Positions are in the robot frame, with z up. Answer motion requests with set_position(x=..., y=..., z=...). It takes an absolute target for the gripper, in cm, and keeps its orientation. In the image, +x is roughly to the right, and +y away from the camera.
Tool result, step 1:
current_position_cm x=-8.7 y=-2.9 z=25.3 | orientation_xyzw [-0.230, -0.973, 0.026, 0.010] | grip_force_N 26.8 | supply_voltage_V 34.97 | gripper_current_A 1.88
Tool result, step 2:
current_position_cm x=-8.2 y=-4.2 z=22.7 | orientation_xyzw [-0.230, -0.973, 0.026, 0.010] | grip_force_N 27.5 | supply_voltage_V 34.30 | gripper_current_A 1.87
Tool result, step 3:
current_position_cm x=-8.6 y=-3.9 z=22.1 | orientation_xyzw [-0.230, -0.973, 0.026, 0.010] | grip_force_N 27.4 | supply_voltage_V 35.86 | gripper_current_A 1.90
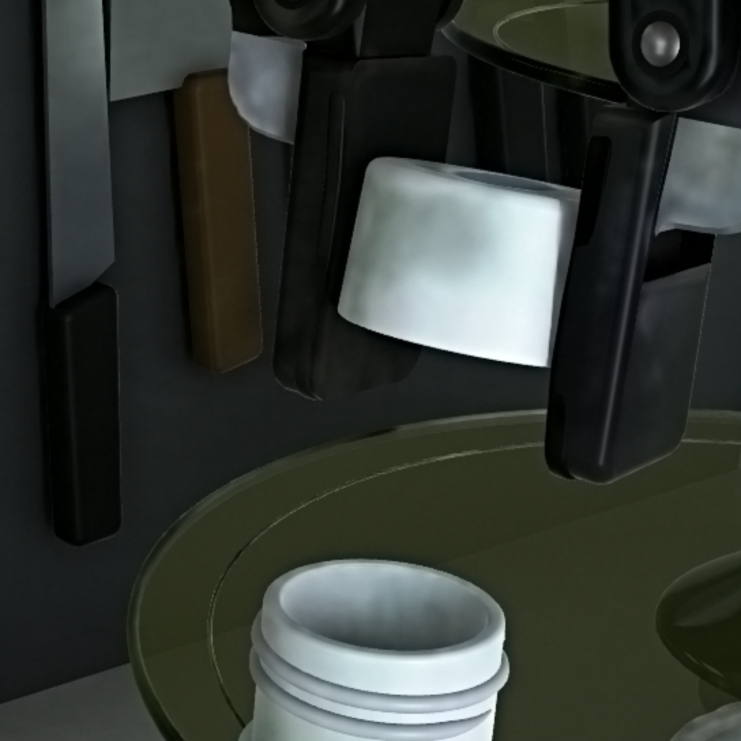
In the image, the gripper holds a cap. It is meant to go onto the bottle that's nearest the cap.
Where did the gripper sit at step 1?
x=-8.7 y=-2.9 z=25.3
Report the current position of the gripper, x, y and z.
x=-8.6 y=-3.9 z=22.1
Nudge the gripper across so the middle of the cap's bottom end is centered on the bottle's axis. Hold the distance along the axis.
set_position(x=-9.2, y=-5.0, z=22.1)
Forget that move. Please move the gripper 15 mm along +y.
set_position(x=-8.6, y=-2.4, z=22.1)
